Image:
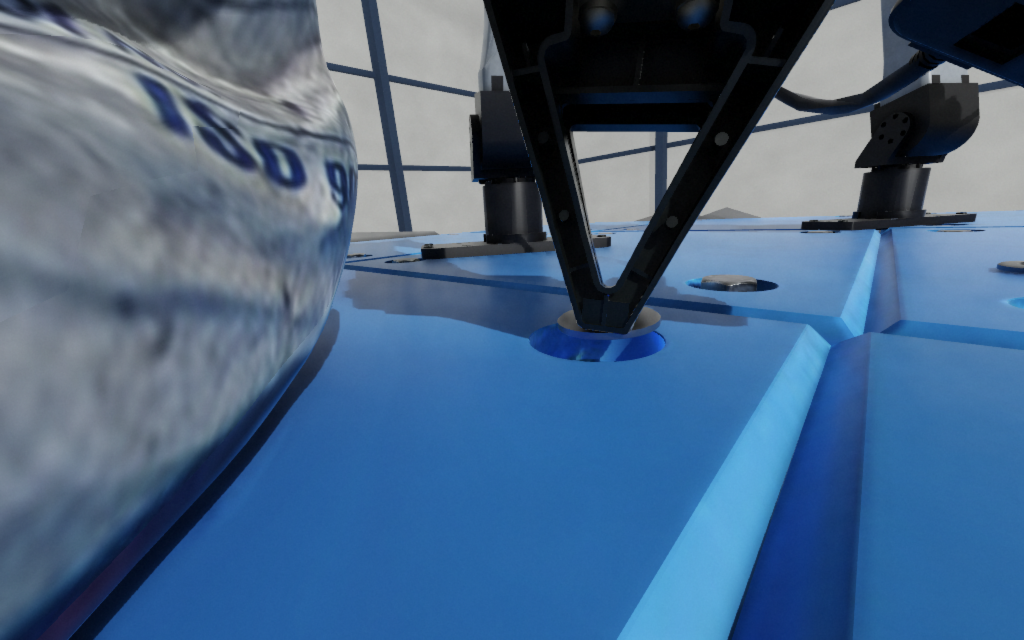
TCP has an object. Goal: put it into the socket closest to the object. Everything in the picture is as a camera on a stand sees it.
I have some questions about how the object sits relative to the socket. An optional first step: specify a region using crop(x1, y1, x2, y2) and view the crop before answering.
crop(460, 200, 790, 530)
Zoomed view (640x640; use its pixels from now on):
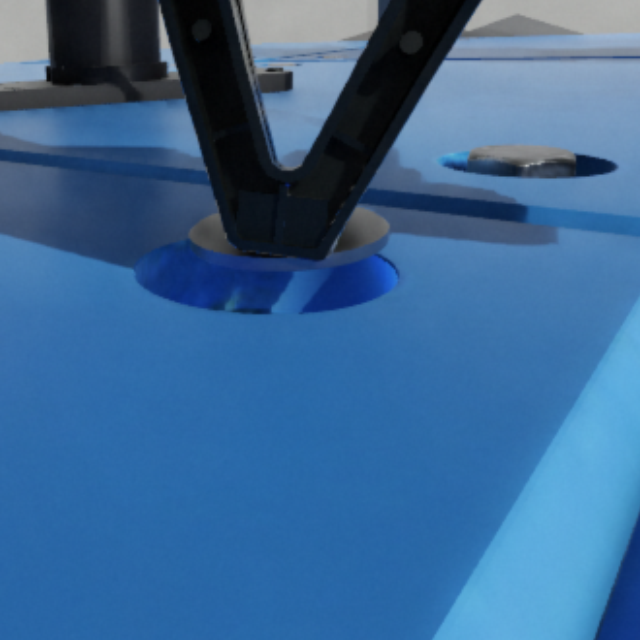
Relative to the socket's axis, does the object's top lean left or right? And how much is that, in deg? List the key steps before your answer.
Bottom at (286, 240)
10 mm back along its center line: (283, 177)
If it were straight, that would be at (287, 177)
The difference has a component of 3.7 px left
At about 6.76 px/mm, that's 3.7 / 6.76 = 0.5 mm
Its top leans asin(0.5 / 10) = 3° that way, so its bottom points right
Final answer: 3 deg left
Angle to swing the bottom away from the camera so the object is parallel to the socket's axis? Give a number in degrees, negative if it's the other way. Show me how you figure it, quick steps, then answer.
Bottom at (286, 240)
10 mm back along its center line: (283, 177)
If it were straight, that would be at (287, 177)
The difference has a component of 0.2 px toward the camera
At about 1.3 px/mm, that's 0.2 / 1.3 = 0.2 mm
Its top leans asin(0.2 / 10) = 1° that way, so its bottom points away from the camera
Final answer: -1
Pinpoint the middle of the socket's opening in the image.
(262, 267)
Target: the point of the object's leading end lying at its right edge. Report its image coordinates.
(388, 236)
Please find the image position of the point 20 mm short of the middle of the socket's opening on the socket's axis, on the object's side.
(262, 140)
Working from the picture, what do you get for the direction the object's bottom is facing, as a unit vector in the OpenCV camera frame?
[0.11, 0.96, 0.26]
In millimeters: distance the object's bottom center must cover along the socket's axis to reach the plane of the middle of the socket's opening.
4.2 mm
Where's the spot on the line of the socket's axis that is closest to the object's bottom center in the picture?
(262, 241)
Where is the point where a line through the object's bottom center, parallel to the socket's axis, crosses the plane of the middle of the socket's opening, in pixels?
(285, 266)
